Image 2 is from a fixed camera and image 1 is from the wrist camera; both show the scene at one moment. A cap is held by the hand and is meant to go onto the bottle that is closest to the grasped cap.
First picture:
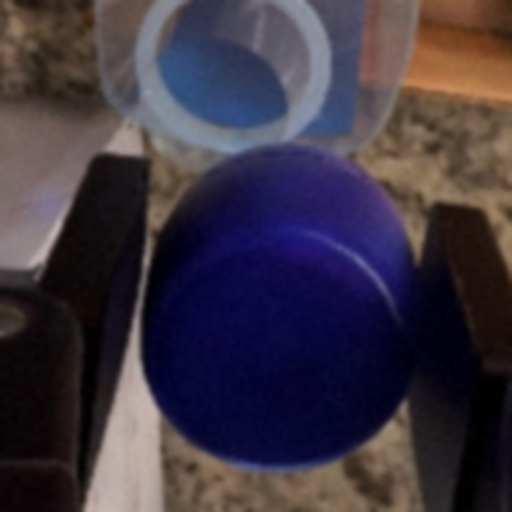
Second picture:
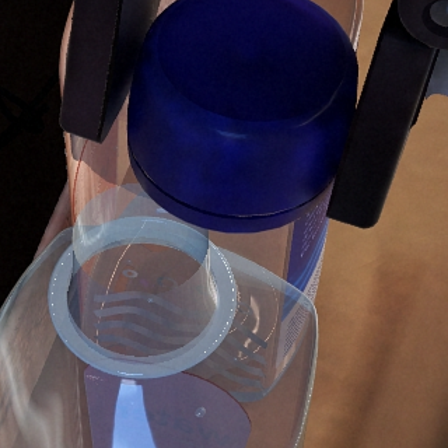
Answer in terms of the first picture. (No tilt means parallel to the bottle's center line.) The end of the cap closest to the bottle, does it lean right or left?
It leans left.
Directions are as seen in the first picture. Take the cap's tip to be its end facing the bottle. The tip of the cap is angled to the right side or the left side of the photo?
It is angled to the left side.
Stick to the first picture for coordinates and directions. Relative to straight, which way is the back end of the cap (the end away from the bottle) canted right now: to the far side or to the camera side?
Camera side
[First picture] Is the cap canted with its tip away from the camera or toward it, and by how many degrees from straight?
Tip away from the camera, 5.3°
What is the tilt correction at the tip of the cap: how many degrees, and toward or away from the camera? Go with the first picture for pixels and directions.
5.3° toward the camera
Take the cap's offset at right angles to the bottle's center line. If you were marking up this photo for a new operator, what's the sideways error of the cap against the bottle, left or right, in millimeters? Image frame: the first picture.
Right, 15 mm
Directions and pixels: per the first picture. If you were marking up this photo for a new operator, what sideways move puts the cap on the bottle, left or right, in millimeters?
Left, 15 mm
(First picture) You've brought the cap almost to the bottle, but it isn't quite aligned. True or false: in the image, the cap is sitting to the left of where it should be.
False
